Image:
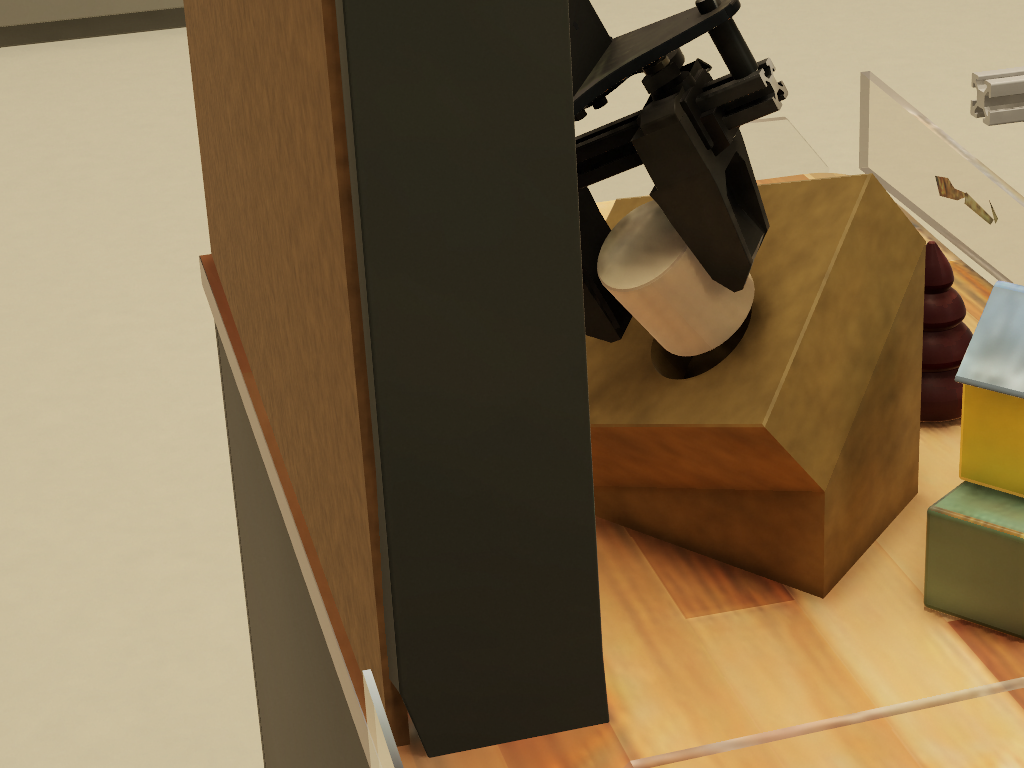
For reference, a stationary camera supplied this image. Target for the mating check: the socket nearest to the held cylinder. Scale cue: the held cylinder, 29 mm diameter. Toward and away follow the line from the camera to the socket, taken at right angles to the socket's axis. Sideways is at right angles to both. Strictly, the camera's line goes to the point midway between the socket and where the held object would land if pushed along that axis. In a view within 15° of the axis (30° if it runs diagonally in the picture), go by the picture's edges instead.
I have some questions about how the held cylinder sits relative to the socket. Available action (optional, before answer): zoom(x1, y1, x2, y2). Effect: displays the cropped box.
zoom(580, 160, 850, 430)
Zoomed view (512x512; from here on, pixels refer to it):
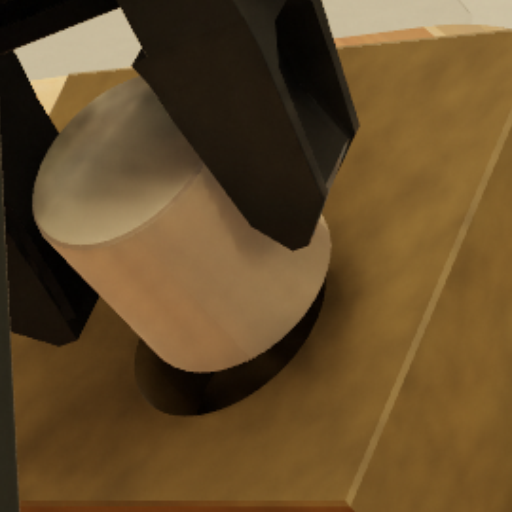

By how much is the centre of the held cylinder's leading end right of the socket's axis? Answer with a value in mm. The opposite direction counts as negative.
4.7

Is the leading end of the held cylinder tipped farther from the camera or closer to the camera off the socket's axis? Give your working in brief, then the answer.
Leading end at (241, 286)
20 mm back along its center line: (161, 200)
If it were straight, that would be at (160, 197)
The difference has a component of 3.5 px closer to the camera
At about 4.38 px/mm, that's 3.5 / 4.38 = 0.8 mm
Its tail end leans asin(0.8 / 20) = 2° that way, so its leading end points farther from the camera
Answer: Farther
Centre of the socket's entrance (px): (228, 323)
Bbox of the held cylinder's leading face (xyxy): [151, 198, 334, 376]
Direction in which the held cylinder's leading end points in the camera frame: [0.58, 0.55, 0.60]
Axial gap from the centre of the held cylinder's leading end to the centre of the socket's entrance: 3.5 mm
